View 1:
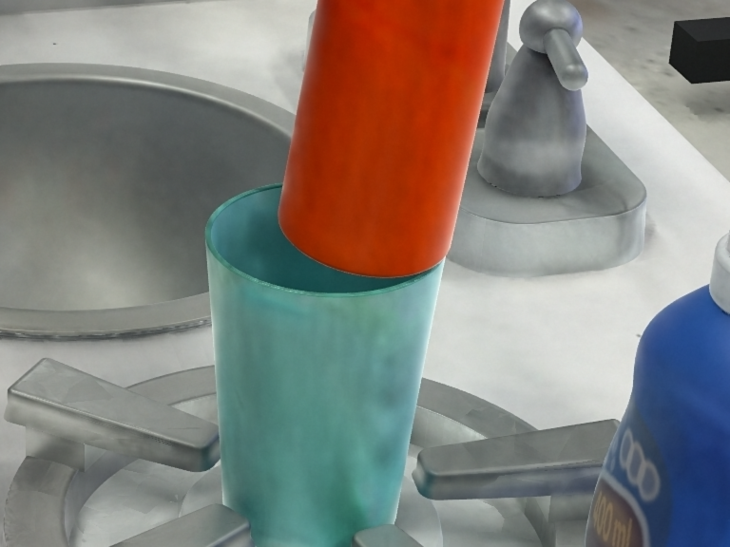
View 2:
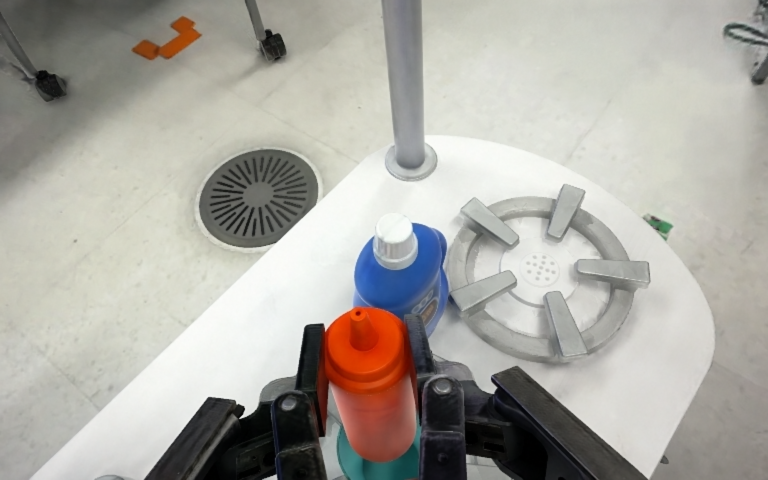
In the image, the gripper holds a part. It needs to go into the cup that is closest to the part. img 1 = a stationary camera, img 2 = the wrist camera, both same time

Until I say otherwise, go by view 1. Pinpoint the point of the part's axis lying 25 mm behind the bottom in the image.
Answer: (385, 123)

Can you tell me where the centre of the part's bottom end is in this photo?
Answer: (363, 231)

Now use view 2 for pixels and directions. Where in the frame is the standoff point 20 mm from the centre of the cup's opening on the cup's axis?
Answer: (382, 435)

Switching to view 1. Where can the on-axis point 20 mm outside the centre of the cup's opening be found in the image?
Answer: (332, 146)

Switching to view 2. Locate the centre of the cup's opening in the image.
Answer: (385, 443)

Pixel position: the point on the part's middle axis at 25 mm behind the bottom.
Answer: (377, 408)

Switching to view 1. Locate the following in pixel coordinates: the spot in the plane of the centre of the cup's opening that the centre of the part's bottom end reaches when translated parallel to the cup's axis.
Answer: (362, 243)

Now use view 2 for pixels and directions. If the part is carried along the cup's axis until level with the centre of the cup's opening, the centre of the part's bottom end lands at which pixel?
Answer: (381, 428)

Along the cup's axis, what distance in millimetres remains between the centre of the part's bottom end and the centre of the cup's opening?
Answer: 3 mm

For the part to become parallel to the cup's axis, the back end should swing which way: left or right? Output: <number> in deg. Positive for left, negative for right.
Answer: 0

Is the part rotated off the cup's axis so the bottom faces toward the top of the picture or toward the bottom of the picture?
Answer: down

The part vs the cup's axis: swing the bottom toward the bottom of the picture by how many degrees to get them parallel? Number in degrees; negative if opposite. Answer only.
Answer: -7

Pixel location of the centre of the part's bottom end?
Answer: (381, 426)

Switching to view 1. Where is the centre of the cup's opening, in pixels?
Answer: (326, 235)

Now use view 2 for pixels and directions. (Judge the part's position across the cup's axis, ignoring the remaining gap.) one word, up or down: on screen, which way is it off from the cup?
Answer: up

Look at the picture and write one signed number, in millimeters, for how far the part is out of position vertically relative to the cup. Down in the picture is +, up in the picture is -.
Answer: -7 mm
